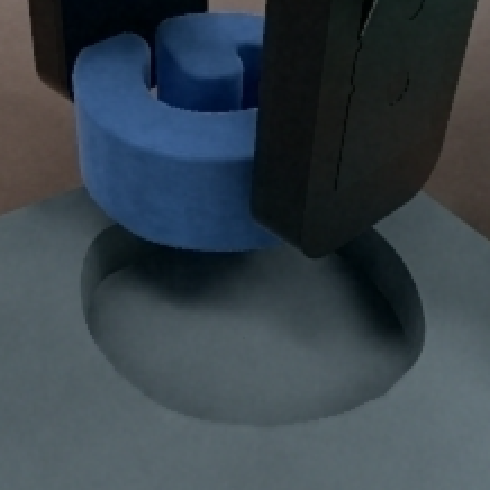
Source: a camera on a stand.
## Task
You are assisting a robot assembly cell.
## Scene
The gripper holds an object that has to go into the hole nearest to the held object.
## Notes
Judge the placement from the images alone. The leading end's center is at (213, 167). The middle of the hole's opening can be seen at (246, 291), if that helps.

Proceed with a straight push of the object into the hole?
Not yet. Move the object 4.3 mm right and 17.9 mm closer to the camera. Then slide it straight in.
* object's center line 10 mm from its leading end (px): (215, 93)
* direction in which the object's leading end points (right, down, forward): [-0.01, 0.76, 0.65]
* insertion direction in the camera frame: [0.00, 0.75, 0.66]
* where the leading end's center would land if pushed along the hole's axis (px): (212, 183)
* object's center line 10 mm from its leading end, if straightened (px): (215, 94)
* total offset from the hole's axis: 18.4 mm
